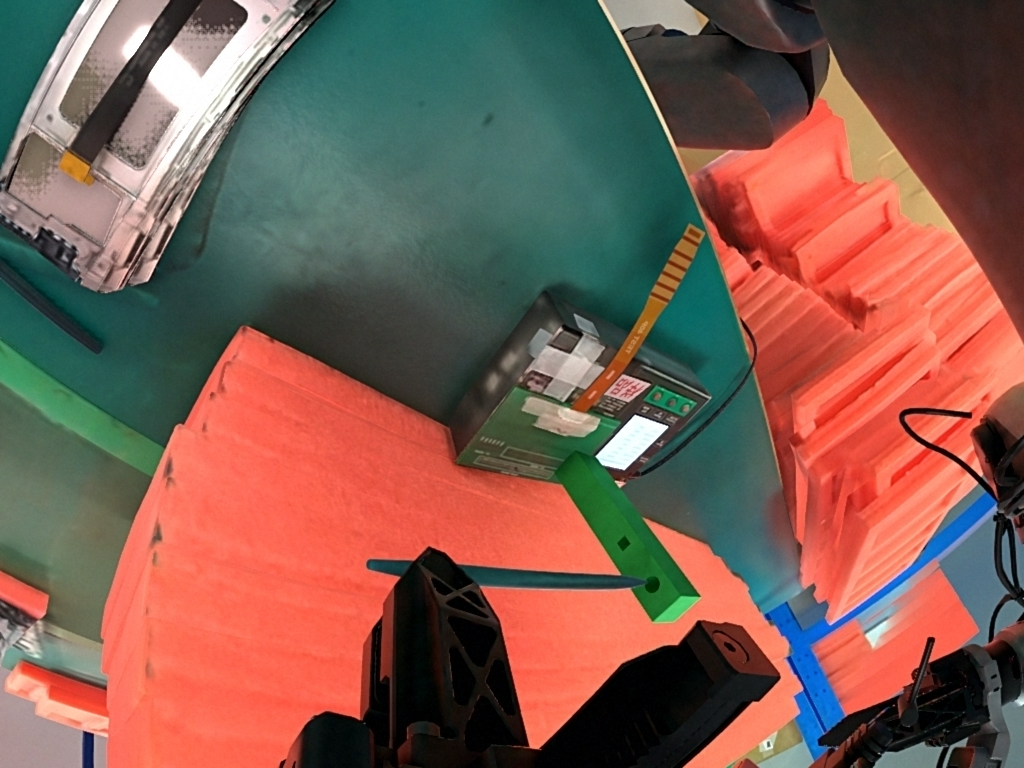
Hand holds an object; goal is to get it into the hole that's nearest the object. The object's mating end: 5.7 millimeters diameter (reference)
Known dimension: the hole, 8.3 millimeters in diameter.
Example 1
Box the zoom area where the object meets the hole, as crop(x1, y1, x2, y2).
crop(590, 530, 690, 630)
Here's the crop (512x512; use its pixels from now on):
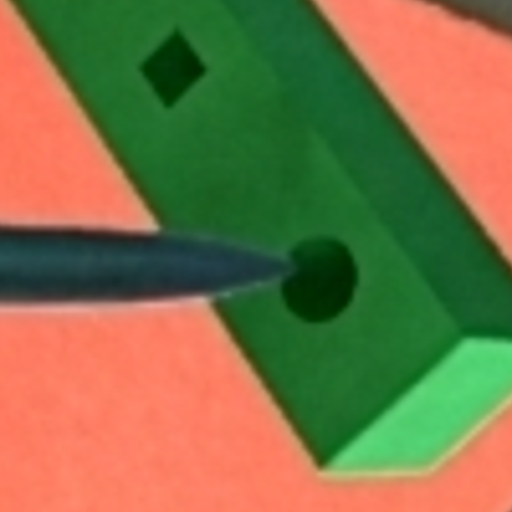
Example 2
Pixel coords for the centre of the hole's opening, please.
(318, 278)
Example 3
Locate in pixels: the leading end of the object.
(287, 267)
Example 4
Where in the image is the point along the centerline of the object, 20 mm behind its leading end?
(157, 267)
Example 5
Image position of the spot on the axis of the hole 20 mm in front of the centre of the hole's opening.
(195, 267)
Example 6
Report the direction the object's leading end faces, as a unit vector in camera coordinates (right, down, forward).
[0.74, 0.30, 0.61]
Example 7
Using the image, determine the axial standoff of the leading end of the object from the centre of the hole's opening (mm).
5.0
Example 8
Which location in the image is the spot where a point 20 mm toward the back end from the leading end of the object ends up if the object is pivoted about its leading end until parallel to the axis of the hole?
(160, 255)
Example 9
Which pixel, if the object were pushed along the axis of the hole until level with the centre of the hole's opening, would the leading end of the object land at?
(316, 270)
